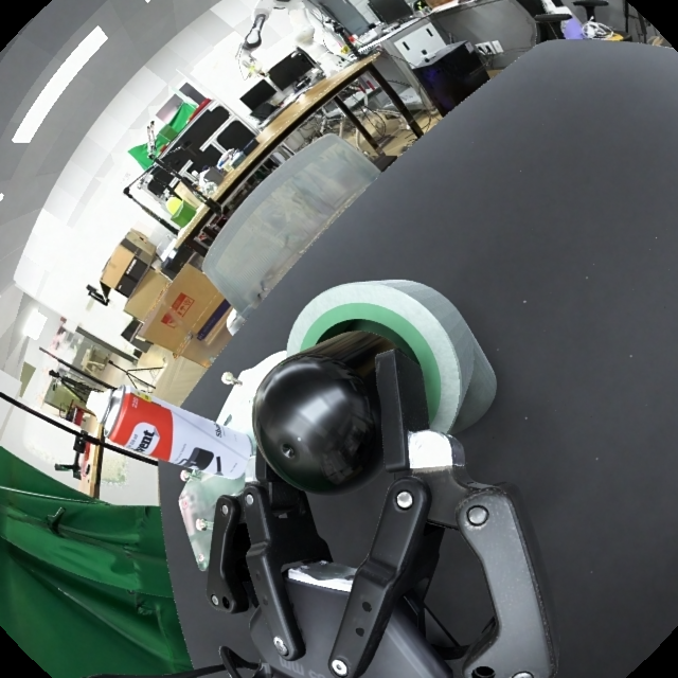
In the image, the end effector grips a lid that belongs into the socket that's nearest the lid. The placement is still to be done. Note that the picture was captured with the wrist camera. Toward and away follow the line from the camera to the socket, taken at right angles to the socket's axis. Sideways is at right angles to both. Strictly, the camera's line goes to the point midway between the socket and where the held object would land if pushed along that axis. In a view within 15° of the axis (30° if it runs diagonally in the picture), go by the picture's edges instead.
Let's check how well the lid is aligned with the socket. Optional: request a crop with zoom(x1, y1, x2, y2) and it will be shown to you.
zoom(220, 270, 510, 560)
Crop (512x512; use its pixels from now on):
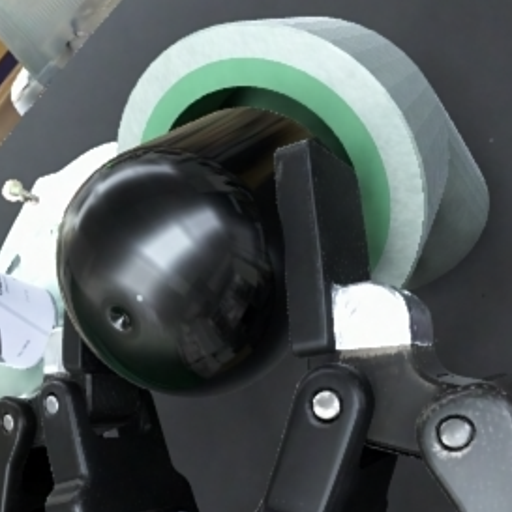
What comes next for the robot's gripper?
Move the lid 3.2 mm toward the top of the picture. Then guide it straight in.
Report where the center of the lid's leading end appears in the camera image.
[252, 213]
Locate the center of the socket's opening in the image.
[250, 198]
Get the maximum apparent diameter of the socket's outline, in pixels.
225
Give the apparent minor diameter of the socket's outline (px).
191
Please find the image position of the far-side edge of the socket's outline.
[182, 249]
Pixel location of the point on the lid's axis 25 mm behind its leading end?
[202, 254]
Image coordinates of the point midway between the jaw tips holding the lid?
[196, 183]
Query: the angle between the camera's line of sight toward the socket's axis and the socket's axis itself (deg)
33
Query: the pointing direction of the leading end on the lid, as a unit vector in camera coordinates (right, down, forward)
[0.49, -0.20, 0.85]
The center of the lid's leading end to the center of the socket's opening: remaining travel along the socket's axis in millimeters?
3.0 mm
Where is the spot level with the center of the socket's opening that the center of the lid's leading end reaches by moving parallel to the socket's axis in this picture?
[258, 209]
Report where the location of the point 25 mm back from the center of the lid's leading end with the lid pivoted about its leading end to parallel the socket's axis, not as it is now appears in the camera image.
[200, 253]
